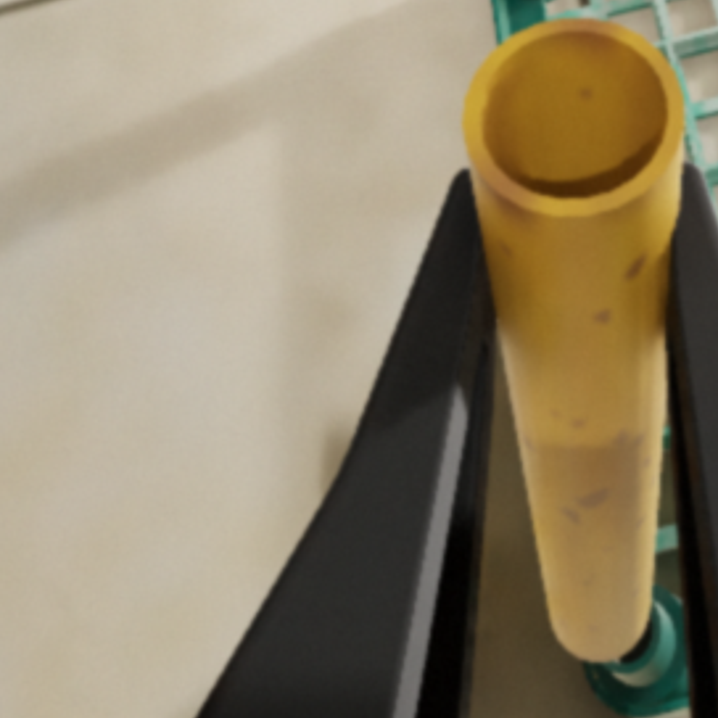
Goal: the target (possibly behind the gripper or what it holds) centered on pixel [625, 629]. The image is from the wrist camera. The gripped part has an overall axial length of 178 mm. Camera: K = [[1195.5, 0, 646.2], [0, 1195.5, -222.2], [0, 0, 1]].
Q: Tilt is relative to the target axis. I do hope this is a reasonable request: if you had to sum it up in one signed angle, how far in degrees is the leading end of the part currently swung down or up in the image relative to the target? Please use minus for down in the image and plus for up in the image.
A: -5°
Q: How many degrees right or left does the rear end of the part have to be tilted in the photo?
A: 9° left.
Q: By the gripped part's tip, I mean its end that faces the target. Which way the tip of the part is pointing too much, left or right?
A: It points too much to the left.
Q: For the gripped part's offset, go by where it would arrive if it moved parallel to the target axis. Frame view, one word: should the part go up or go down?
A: down
